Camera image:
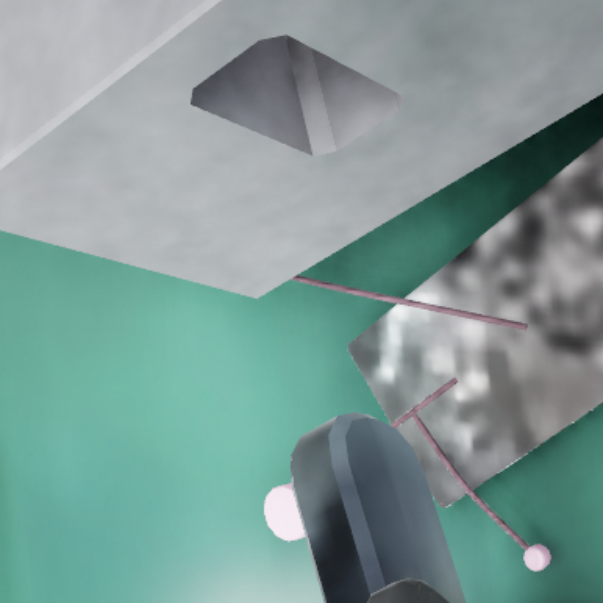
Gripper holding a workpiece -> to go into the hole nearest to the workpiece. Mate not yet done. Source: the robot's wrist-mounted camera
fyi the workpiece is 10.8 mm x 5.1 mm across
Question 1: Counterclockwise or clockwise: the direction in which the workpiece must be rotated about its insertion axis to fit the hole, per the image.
counterclockwise

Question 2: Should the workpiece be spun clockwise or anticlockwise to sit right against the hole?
anticlockwise

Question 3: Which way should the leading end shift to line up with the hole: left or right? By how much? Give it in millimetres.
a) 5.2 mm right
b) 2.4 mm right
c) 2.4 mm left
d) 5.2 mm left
b

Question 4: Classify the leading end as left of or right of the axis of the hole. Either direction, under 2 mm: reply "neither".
Left

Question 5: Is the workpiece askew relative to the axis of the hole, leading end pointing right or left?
Left

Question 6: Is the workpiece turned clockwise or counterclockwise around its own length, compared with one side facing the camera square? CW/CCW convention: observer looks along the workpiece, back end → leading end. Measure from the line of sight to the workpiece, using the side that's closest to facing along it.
Counterclockwise

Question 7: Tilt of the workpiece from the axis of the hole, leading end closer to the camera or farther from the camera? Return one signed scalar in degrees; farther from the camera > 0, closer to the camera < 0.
1
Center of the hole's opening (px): [301, 100]
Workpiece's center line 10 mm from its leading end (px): [382, 551]
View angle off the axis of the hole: 57°
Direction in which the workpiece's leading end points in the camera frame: [-0.32, -0.89, 0.31]
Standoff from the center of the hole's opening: 27.2 mm
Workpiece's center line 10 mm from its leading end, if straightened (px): [373, 555]
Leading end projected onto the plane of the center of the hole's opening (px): [270, 106]
